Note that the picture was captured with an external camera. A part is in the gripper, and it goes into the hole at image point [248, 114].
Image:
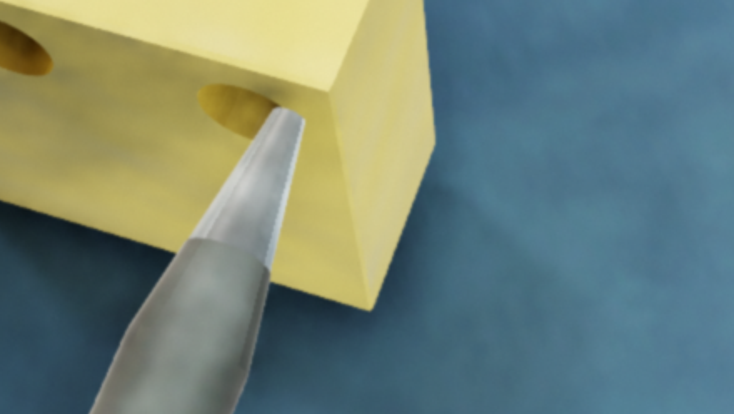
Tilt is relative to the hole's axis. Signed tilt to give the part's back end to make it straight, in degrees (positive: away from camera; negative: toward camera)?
-2°

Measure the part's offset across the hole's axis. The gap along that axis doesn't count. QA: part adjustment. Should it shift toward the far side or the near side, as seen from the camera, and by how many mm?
Far side, 8.4 mm

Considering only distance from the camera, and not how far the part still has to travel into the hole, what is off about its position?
It is too close to the camera

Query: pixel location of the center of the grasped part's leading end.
(288, 116)

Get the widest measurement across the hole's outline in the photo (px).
111 px

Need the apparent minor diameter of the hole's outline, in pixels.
46 px

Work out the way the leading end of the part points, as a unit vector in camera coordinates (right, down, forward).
[0.30, -0.80, 0.51]

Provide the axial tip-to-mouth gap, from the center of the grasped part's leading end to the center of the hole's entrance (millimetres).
2.5 mm

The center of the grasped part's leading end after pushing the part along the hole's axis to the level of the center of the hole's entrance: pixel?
(300, 91)

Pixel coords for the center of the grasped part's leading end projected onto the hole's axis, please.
(237, 139)
